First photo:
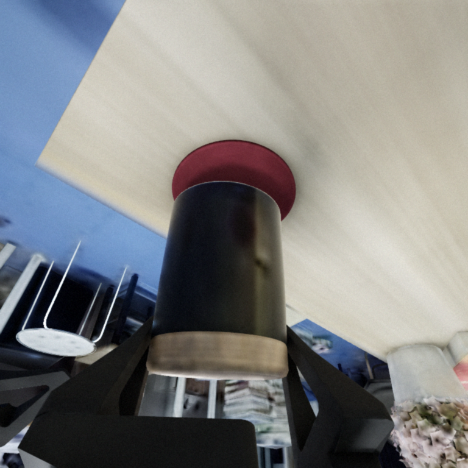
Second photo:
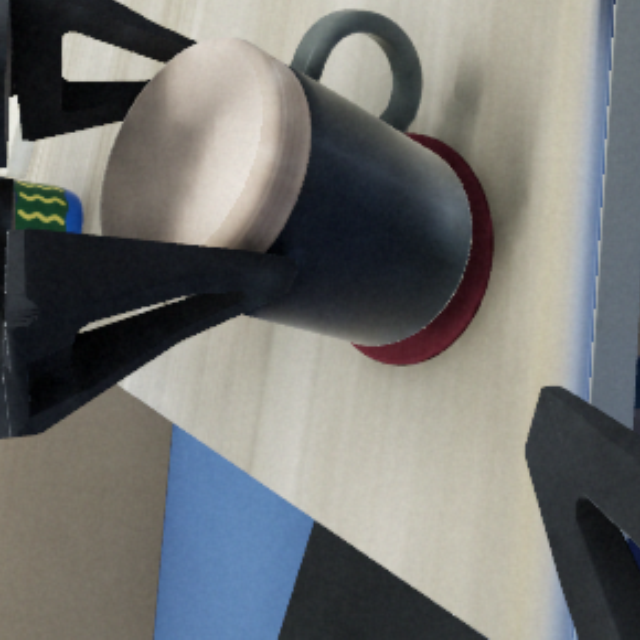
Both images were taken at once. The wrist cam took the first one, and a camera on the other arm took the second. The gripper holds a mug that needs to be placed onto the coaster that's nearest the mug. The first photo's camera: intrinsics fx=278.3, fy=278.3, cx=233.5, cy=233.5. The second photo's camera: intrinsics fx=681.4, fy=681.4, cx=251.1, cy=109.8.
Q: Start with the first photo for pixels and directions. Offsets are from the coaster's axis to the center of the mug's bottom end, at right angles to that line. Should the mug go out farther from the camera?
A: No
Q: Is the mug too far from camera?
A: Yes
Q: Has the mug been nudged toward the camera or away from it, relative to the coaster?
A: Away from it
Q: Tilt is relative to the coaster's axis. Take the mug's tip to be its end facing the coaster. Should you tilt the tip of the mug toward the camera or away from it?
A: away
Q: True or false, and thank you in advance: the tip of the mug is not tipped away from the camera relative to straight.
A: True
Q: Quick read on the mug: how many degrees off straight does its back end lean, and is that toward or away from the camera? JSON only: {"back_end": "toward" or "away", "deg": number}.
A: {"back_end": "away", "deg": 12}
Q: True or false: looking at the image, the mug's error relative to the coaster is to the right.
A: False
